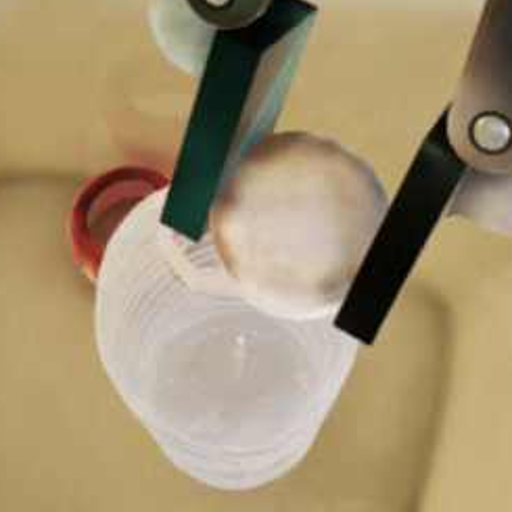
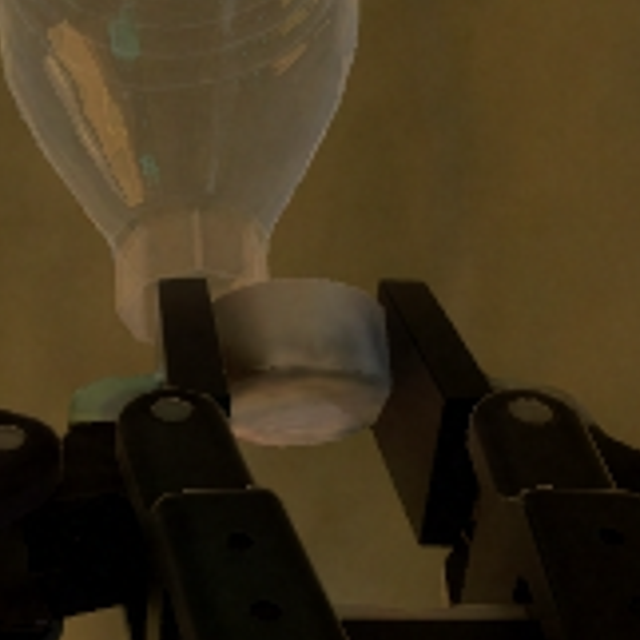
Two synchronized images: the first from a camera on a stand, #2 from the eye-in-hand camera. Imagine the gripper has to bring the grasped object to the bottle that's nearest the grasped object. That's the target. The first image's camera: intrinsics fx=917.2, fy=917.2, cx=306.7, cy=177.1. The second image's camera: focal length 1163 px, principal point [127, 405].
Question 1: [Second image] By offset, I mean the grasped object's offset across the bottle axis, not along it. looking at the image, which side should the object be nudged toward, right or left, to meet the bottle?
left
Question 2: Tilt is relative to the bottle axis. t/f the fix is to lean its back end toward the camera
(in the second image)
true
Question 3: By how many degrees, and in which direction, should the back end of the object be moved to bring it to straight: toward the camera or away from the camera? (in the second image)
4°, toward the camera
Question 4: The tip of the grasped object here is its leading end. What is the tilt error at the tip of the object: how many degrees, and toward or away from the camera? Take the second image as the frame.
4° toward the camera
